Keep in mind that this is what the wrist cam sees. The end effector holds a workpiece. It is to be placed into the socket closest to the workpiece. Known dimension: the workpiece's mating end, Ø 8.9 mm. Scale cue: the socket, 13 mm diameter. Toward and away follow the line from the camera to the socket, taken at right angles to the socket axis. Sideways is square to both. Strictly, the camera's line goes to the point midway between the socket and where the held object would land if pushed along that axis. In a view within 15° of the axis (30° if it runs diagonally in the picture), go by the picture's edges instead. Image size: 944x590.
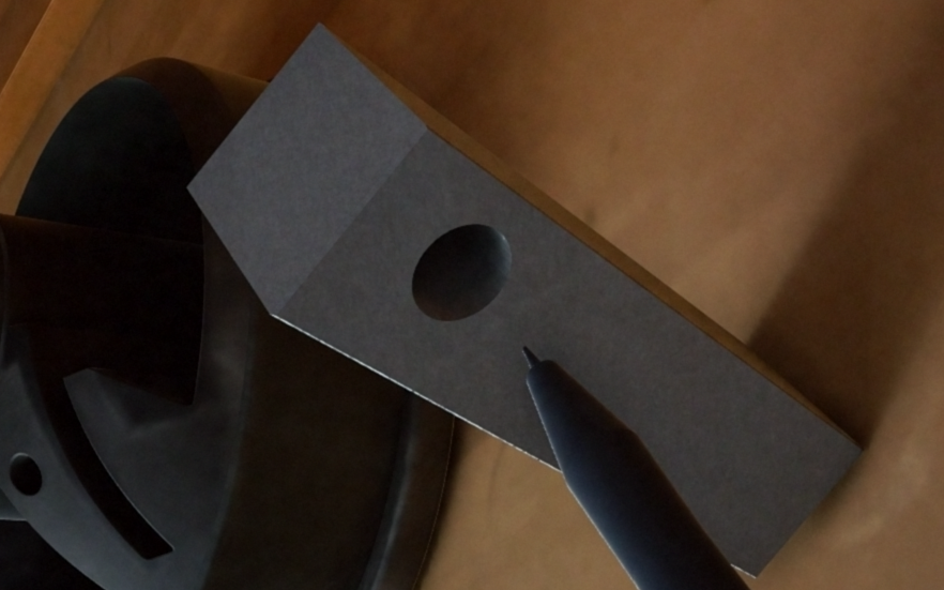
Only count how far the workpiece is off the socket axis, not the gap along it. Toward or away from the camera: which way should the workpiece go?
Toward the camera
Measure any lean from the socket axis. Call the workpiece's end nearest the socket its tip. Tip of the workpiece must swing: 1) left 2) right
1
